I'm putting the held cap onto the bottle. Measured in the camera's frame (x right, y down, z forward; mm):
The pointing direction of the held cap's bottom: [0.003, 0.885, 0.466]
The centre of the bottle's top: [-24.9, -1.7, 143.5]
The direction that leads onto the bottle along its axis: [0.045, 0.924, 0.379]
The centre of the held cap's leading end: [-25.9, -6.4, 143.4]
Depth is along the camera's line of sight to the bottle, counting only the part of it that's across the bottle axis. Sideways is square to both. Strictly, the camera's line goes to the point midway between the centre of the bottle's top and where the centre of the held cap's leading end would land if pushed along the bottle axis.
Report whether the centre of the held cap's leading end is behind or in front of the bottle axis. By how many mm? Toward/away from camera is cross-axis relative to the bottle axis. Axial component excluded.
1.7 mm behind

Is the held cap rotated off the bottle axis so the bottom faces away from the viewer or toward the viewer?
away

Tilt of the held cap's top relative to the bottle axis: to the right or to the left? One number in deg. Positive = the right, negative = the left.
+1
